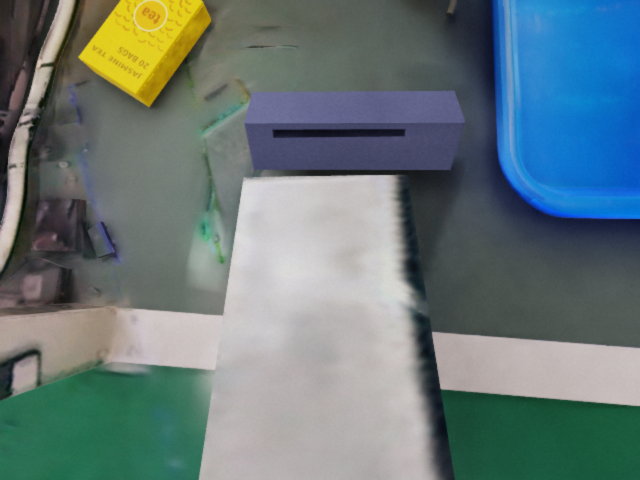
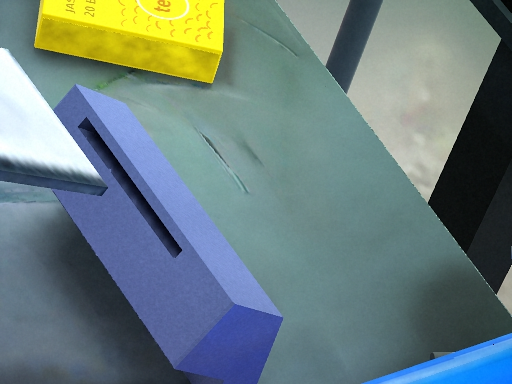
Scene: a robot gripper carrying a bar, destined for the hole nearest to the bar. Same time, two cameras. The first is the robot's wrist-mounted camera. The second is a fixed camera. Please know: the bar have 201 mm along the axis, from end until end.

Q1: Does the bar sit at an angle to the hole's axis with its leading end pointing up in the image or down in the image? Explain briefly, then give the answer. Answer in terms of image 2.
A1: Leading end at (53, 121)
20 mm back along its center line: (15, 114)
If it were straight, that would be at (18, 108)
The difference has a component of 6.2 px down in the image
At about 2.72 px/mm, that's 6.2 / 2.72 = 2.3 mm
Its rear end leans asin(2.3 / 20) = 7° that way, so its leading end points up in the image
So: up

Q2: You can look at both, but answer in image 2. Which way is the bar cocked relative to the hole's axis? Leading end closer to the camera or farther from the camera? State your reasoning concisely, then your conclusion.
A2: If it were straight, the bar would be seen about 42° from end-on
It's seen about 45° from end-on
Its rear end leans 45 - 42 = 3° farther from the camera, so its leading end points closer to the camera
So: closer

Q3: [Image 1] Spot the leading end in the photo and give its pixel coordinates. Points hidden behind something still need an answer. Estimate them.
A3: (325, 179)

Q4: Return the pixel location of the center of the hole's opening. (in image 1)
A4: (338, 133)

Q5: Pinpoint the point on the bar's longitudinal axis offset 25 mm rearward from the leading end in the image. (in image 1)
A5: (325, 221)

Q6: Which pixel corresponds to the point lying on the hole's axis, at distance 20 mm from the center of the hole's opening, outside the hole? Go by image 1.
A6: (338, 154)

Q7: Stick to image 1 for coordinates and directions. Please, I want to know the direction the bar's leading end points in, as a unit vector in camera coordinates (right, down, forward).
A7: [0.01, -0.84, 0.54]

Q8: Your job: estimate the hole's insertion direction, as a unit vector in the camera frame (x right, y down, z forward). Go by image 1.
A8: [0.03, -0.78, 0.63]

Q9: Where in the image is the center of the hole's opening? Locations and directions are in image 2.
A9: (128, 186)

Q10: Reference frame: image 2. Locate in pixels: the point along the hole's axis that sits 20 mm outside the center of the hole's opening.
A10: (97, 176)

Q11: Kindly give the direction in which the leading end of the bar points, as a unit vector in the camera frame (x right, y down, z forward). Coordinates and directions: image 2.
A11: [0.61, 0.11, 0.78]

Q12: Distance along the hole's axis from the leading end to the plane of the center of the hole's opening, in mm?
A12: 54.5 mm

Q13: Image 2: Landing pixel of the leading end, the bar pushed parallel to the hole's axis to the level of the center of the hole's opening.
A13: (140, 153)

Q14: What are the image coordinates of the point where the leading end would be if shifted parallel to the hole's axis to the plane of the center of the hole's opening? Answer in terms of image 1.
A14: (327, 115)

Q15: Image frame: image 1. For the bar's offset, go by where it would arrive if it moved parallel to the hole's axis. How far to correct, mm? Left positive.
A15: -6.7 mm

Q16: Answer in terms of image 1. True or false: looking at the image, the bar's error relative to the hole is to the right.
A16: False

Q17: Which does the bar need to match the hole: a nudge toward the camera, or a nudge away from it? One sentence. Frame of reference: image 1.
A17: It needs a nudge away from the camera.
